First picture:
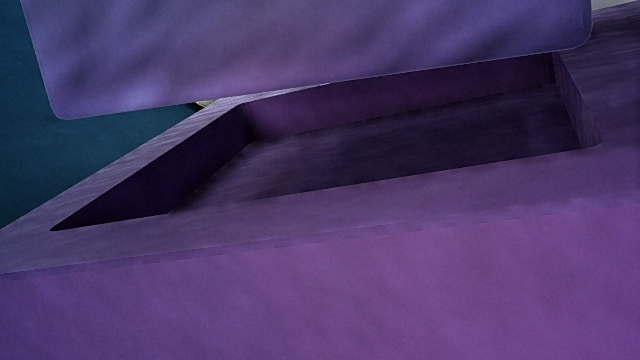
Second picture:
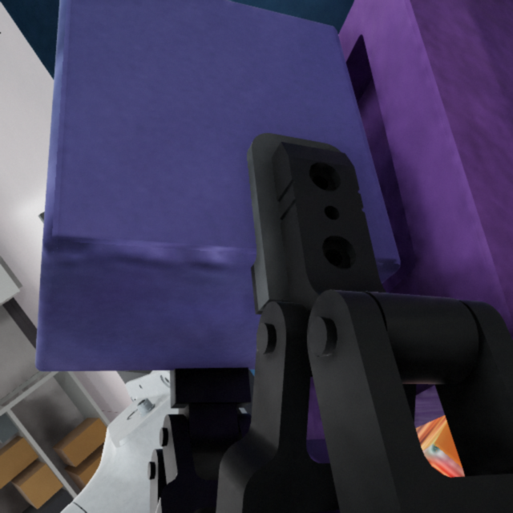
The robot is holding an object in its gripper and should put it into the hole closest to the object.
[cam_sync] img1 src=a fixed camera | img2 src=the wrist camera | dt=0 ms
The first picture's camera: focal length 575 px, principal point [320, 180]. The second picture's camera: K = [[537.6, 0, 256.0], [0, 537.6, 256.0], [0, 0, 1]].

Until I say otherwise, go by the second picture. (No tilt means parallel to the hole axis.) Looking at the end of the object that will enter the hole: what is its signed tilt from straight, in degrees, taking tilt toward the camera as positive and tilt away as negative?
-6°

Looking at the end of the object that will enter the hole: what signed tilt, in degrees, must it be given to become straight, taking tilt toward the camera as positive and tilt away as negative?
6°

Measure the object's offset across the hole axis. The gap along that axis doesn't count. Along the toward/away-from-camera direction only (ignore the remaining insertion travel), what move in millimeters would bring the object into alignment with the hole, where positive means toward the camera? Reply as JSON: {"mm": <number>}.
{"mm": -4.5}
